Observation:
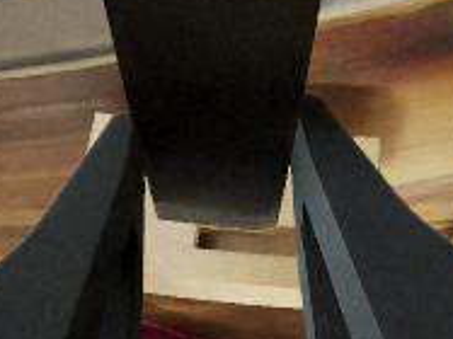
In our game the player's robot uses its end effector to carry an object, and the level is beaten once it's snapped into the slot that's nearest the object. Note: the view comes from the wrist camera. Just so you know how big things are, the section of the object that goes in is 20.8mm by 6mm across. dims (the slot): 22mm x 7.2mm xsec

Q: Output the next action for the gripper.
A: Move the object 5.1 mm to the right and 5.2 mm away from the viewer. Then guide it straight in.
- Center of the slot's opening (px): (245, 238)
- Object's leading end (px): (218, 211)
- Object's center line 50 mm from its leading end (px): (216, 85)
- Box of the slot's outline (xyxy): [192, 218, 298, 257]
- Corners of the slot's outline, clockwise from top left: (197, 218), (298, 227), (295, 257), (192, 247)
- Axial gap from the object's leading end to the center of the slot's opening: 34.2 mm
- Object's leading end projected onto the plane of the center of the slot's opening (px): (222, 261)
